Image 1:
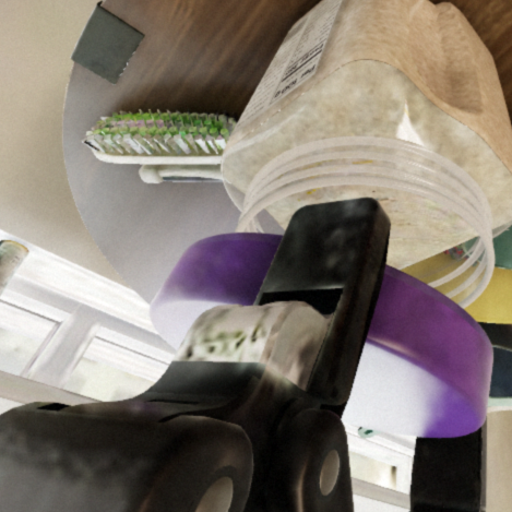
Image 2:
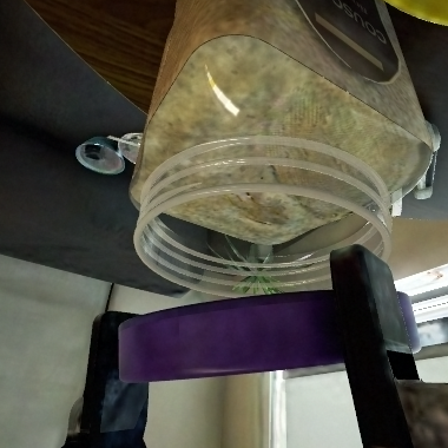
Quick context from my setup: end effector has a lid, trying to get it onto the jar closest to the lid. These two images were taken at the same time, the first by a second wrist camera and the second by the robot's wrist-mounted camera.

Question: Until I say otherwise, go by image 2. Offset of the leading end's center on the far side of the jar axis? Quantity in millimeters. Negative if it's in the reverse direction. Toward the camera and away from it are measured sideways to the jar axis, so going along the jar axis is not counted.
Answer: 7.5
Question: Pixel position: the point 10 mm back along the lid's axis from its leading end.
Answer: (267, 346)
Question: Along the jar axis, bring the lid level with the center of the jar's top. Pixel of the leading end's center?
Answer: (263, 268)
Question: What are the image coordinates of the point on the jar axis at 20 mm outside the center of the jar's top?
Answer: (259, 316)
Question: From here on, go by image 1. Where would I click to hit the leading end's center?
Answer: (332, 323)
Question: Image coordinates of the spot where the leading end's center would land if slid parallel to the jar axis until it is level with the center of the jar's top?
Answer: (341, 270)
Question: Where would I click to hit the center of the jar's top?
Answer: (364, 272)
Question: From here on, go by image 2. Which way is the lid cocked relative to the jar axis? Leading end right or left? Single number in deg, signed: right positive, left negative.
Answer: -7.5
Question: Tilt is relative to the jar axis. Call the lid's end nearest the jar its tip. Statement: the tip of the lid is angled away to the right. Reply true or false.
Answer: false
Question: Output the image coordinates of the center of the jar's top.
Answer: (259, 260)
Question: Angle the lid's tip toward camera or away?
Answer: away
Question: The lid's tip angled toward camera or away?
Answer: toward
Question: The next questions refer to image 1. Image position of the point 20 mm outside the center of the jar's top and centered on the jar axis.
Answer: (356, 332)
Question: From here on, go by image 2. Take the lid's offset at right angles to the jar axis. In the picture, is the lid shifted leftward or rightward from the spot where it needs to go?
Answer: It's shifted rightward.
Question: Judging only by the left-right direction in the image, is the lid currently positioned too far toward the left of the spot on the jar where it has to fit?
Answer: No
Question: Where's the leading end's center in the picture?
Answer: (263, 316)
